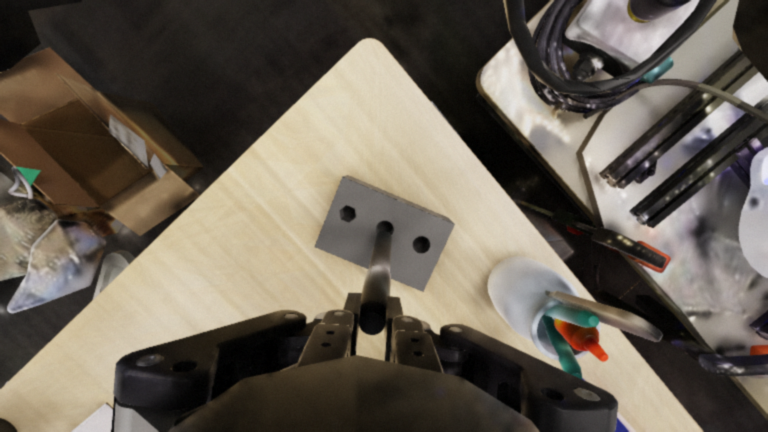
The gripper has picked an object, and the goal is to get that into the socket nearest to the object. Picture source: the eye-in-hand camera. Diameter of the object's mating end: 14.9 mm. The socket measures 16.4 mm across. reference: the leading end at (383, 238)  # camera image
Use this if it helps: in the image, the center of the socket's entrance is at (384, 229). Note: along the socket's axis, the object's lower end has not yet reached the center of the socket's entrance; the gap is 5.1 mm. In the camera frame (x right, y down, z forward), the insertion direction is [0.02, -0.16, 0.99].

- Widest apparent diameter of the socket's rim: 18 px
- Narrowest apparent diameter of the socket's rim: 17 px
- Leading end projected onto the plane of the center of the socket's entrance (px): (383, 236)
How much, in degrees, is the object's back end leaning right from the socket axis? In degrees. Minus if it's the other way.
-1
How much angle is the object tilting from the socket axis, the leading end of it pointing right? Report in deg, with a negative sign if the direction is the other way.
1
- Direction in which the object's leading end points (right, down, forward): [0.04, -0.25, 0.97]
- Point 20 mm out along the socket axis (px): (384, 234)
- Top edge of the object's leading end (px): (383, 230)
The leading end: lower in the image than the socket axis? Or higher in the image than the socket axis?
Lower
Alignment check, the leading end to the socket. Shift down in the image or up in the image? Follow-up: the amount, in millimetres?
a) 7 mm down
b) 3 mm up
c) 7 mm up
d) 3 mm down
c
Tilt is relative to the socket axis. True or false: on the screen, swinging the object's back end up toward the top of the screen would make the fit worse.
False
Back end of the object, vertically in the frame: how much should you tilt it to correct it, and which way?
6°, up
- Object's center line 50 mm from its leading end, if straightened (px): (382, 253)
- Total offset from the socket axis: 7 mm
